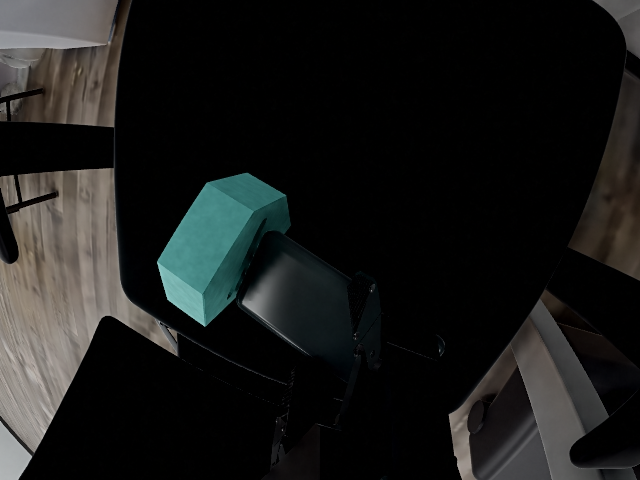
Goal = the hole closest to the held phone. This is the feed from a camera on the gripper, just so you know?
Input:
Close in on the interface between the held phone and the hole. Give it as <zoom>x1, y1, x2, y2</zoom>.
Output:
<zoom>210, 170, 410, 370</zoom>
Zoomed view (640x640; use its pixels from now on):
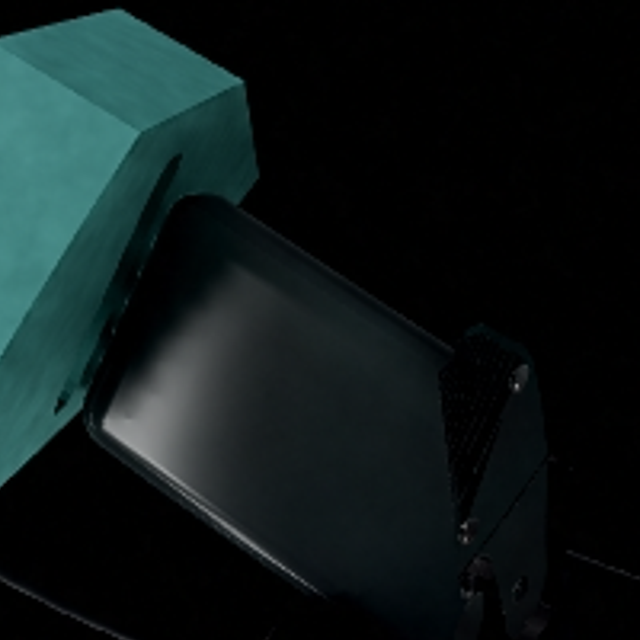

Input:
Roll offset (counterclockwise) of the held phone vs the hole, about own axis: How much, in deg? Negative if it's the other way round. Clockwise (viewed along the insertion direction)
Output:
0

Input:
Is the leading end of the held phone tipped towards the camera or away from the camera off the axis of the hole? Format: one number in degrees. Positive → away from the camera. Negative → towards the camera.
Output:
7

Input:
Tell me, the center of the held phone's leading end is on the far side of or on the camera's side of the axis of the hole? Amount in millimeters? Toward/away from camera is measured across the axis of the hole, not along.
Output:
Unclear from this view: probably between 1.0 mm to the far side and 13.0 mm to the far side. A closer look or another angle would help.

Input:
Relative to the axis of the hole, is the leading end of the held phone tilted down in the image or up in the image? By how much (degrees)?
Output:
up, 3°

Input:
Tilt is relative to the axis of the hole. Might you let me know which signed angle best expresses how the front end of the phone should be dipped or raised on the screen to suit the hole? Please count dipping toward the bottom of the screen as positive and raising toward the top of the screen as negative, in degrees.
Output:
+3°

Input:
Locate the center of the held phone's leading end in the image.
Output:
(126, 307)

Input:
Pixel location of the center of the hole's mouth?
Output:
(112, 292)

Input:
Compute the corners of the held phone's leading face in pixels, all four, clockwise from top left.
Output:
(171, 194), (187, 188), (90, 403), (74, 414)

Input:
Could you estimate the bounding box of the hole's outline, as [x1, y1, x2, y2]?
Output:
[54, 156, 181, 413]

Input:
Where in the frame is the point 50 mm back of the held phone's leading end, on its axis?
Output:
(327, 448)

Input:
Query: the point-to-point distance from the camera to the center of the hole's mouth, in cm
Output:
21.1 cm

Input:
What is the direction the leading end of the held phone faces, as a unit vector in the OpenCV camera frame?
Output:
[-0.82, -0.53, 0.19]

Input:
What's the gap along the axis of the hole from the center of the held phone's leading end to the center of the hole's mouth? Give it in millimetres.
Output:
2.5 mm

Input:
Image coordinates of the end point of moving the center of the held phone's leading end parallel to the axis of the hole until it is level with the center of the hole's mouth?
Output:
(116, 300)
